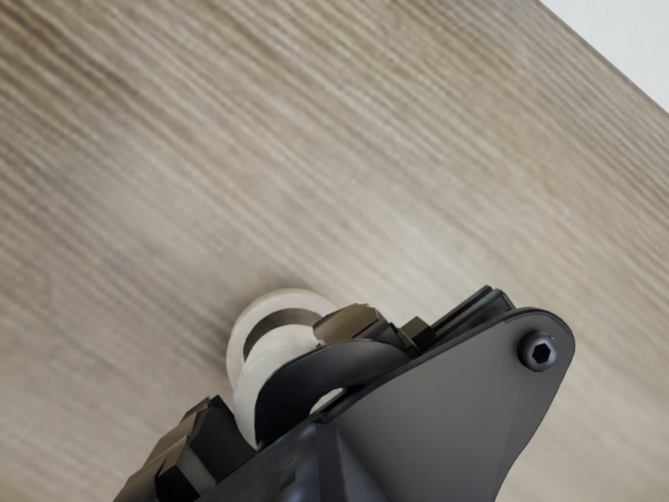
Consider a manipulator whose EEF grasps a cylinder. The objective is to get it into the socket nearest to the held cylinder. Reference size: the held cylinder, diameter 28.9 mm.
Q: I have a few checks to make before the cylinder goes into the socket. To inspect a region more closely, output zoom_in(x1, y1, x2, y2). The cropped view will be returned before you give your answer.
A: zoom_in(200, 300, 380, 480)
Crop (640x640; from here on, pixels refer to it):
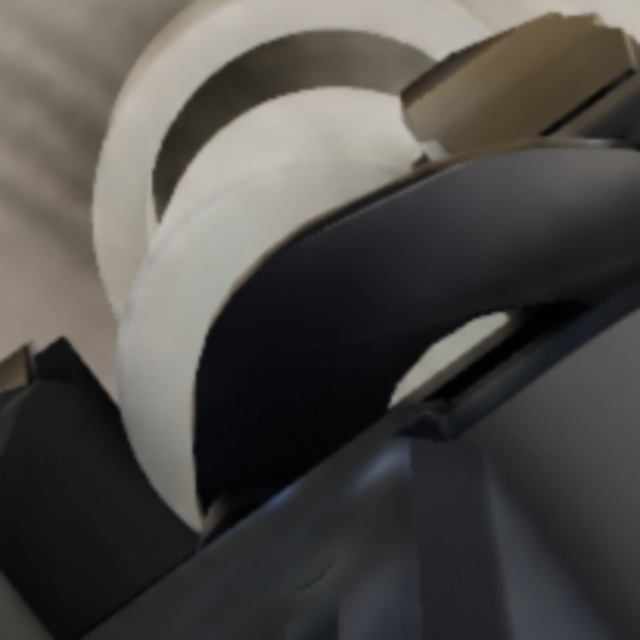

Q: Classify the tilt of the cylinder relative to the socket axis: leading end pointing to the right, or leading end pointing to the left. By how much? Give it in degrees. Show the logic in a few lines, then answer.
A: Leading end at (336, 261)
10 mm back along its center line: (334, 293)
If it were straight, that would be at (344, 294)
The difference has a component of 10.1 px to the left
At about 12.99 px/mm, that's 10.1 / 12.99 = 0.8 mm
Its back end leans asin(0.8 / 10) = 5° that way, so its leading end points to the right
Answer: right, 5 degrees
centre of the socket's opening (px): (332, 212)
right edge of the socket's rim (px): (516, 206)
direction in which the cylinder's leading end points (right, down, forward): [-0.05, -0.04, 1.00]
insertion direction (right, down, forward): [-0.13, -0.05, 0.99]
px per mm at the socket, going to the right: 11.6

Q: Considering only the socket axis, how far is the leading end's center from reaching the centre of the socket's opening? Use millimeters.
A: Unclear from nearly end-on: probably 0 to 16 mm. A look from the side would settle it.
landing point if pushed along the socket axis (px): (329, 231)
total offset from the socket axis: 1.7 mm
